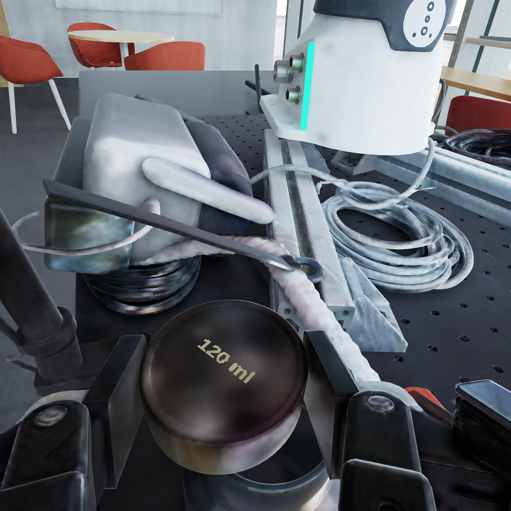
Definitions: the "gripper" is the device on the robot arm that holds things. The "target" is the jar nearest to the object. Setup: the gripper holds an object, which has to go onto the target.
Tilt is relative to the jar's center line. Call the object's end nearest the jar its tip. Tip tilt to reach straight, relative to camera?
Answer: 5.9° toward the camera.
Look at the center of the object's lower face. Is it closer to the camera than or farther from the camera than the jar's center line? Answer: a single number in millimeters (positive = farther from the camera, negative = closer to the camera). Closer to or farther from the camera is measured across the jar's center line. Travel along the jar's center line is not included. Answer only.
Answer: 1.0
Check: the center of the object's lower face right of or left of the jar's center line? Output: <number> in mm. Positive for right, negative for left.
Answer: -14.9
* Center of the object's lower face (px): [226, 391]
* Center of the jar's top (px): [271, 415]
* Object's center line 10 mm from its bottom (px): [225, 373]
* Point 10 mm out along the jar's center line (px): [273, 395]
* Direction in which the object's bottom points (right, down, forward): [-0.04, 0.78, 0.63]
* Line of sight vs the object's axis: 31.9°
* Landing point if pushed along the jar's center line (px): [225, 409]
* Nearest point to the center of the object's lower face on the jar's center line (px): [273, 397]
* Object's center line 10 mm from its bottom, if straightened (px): [226, 370]
